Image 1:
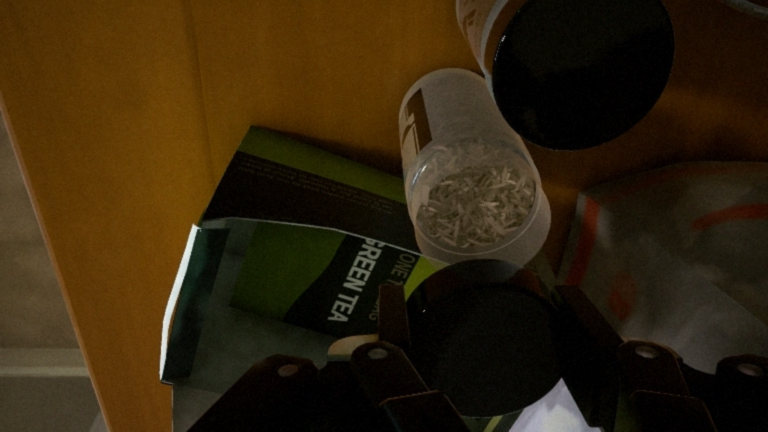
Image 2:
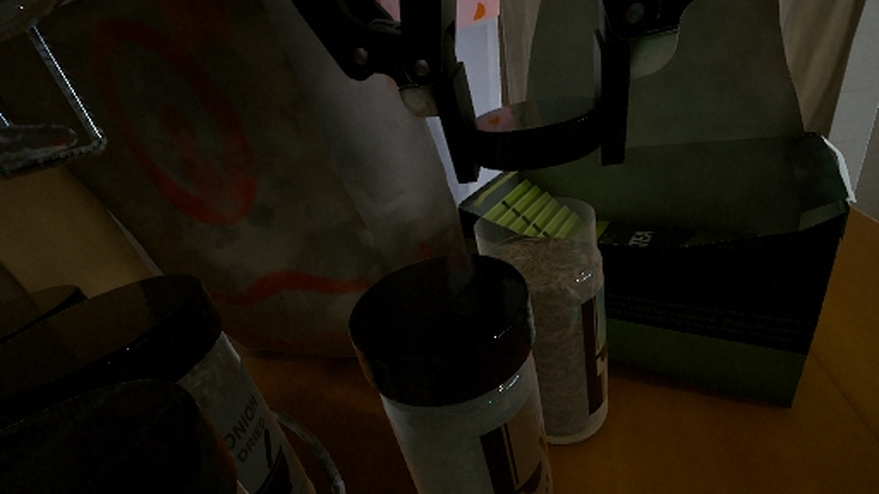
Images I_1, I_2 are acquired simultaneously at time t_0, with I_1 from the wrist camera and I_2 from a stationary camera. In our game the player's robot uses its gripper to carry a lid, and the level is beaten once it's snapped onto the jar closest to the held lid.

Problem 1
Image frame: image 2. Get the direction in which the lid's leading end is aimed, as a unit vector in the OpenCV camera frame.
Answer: [0.21, 0.85, 0.49]

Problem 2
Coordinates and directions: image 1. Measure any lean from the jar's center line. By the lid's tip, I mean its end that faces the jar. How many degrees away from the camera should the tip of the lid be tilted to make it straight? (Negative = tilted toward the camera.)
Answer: -4°

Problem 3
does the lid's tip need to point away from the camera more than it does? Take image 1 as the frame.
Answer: no

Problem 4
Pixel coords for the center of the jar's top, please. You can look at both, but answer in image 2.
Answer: (536, 256)

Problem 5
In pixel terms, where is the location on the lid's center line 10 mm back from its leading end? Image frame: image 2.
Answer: (532, 120)

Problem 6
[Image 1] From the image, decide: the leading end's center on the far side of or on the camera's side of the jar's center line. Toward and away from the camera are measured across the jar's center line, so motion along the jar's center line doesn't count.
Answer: Far side

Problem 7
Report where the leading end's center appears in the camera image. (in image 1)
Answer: (479, 326)

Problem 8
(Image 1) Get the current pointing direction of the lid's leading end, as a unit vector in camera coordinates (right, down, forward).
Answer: [0.01, -0.45, 0.89]

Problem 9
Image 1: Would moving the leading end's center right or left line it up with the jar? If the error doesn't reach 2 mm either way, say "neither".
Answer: Right

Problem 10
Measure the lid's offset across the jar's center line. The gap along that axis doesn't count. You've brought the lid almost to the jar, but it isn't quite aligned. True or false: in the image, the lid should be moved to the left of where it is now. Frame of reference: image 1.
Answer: False

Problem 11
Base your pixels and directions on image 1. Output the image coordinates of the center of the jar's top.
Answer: (475, 201)

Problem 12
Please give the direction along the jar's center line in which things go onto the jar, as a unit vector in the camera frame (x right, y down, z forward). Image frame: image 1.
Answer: [-0.01, -0.51, 0.86]

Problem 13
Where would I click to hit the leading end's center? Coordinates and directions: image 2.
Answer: (534, 148)

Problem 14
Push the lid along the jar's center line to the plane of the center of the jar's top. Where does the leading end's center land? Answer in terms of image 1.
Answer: (463, 260)

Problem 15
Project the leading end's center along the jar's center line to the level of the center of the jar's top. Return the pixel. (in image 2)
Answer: (543, 228)

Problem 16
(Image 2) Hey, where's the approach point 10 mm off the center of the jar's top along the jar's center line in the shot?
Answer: (533, 230)

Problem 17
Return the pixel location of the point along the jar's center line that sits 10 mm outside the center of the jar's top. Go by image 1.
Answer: (480, 217)

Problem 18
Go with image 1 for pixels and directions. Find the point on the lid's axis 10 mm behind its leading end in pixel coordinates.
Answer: (484, 349)

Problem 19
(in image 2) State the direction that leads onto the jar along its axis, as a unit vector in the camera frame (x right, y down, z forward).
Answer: [0.22, 0.88, 0.42]

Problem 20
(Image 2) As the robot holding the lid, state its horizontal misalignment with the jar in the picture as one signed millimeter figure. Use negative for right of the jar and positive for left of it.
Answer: -4 mm

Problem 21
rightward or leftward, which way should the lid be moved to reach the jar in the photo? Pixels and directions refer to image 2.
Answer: leftward
